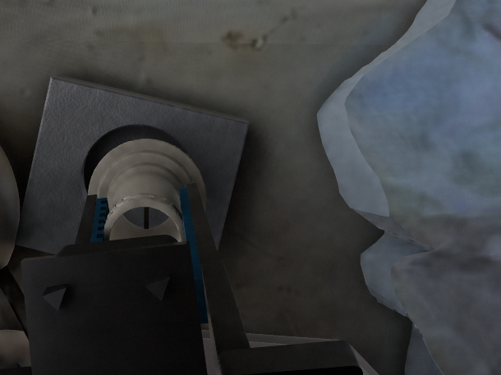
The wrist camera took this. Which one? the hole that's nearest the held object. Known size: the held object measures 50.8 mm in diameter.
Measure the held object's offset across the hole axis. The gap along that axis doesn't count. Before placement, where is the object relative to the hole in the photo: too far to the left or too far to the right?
It's too far to the right.
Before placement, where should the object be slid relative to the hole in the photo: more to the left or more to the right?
It should be slid more to the left.
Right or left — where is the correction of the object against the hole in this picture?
Left
